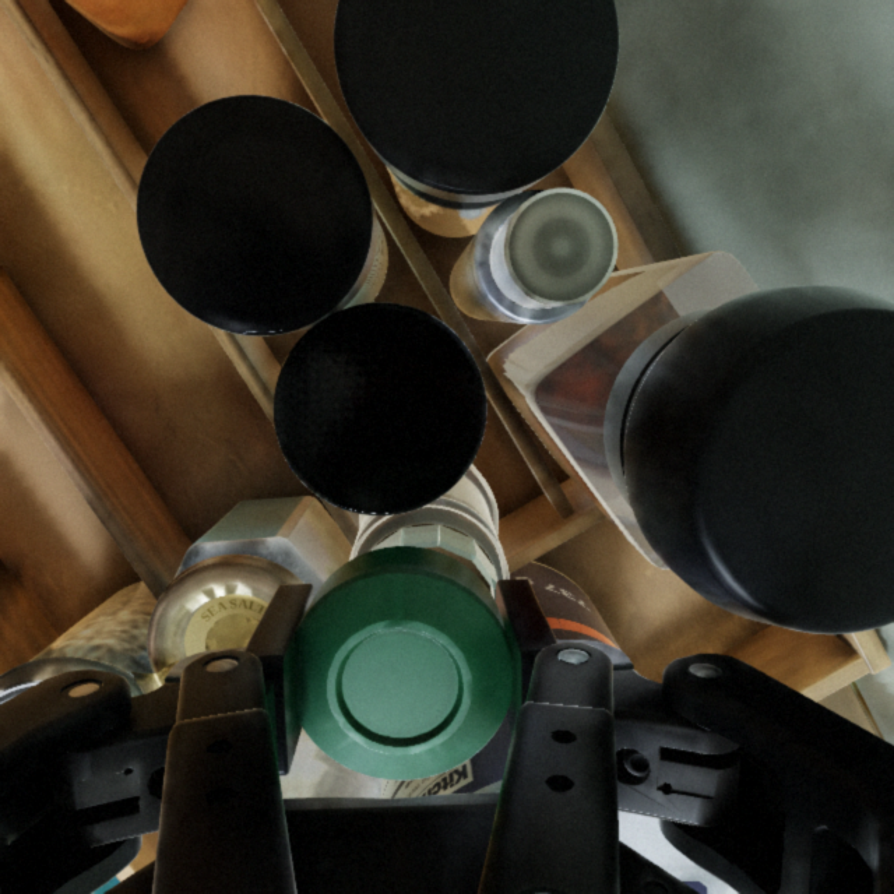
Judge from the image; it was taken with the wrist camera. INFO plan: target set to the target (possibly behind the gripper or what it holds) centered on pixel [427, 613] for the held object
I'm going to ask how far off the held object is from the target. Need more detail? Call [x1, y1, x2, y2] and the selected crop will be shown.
[180, 420, 580, 820]
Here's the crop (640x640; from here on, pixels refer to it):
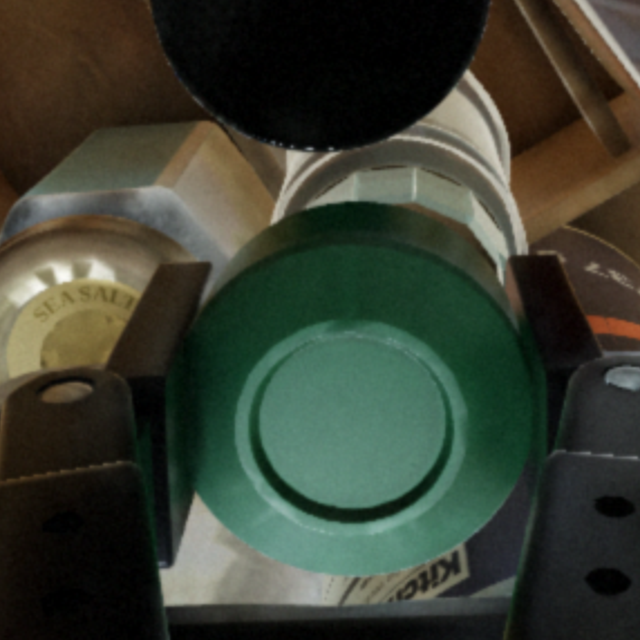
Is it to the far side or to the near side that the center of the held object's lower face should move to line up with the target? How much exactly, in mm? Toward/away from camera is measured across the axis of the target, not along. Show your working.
Leading end at (358, 354), target at (396, 309)
Gap along the axis ≈ 20.9 mm
Pushed straight on, it lands at (362, 290)
Its miss has a component of 18.8 px to the near side
Scale that way ≈ 6.69 px/mm
Offset = 18.8 / 6.69 = 2.8 mm
Final answer: Far side, 2.8 mm
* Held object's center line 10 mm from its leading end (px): (355, 392)
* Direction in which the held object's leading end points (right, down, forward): [-0.02, -0.18, 0.98]
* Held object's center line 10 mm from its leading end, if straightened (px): (356, 392)
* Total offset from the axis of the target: 5.6 mm
